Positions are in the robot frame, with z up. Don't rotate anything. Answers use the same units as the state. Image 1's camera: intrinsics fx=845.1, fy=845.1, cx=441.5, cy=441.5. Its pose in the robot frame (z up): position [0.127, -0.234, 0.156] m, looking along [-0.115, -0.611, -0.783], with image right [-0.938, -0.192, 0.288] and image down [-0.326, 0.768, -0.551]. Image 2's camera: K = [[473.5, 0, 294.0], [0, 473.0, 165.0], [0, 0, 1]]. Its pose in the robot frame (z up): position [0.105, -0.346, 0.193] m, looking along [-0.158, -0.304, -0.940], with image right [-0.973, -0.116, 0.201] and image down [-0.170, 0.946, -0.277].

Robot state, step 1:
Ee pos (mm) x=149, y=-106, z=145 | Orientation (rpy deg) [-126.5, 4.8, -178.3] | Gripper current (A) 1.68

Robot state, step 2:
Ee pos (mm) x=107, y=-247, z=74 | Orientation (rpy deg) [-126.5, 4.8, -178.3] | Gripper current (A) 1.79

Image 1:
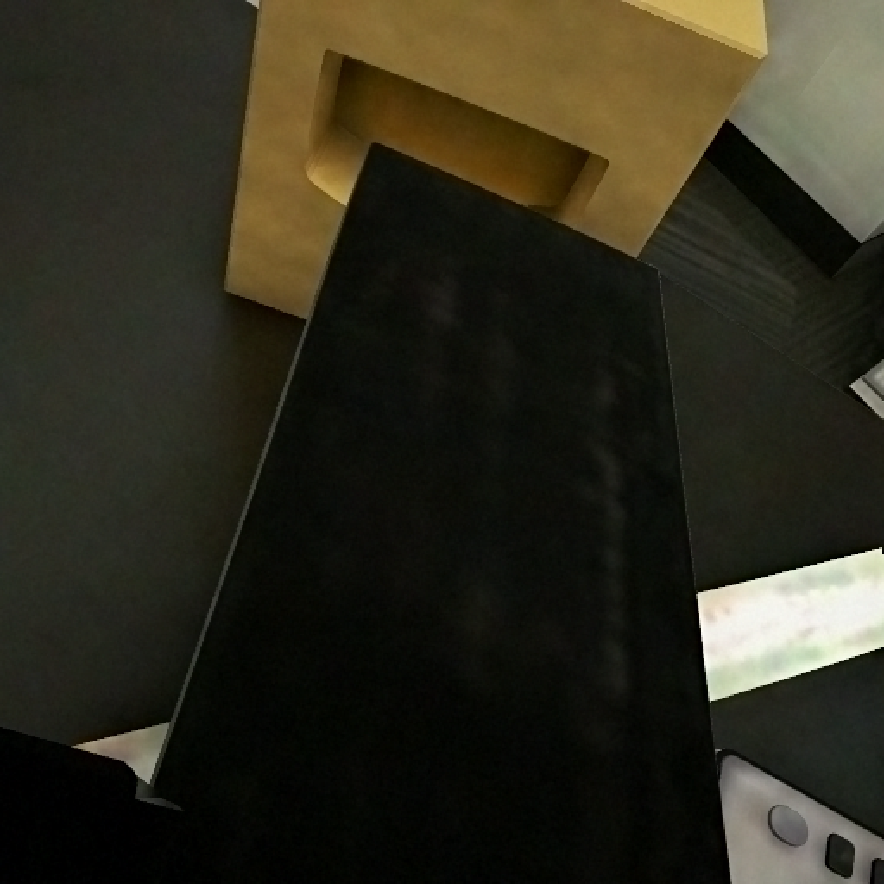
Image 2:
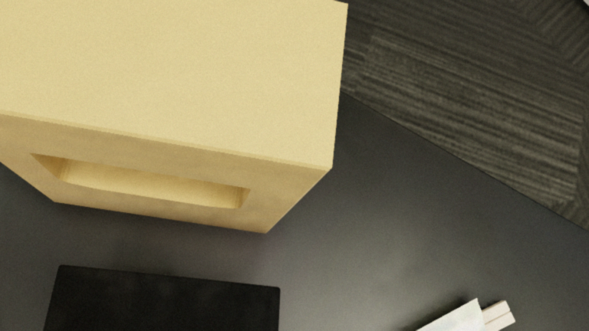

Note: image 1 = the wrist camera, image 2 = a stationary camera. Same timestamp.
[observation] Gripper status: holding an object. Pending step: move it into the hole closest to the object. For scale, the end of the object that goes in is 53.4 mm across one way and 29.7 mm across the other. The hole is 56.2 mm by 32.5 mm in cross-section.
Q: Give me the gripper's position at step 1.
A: x=149, y=-106, z=145

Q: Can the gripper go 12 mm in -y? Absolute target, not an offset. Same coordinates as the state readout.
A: x=107, y=-259, z=74

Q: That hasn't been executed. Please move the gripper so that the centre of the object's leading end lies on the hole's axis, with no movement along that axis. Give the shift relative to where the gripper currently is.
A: x=12, y=0, z=-3
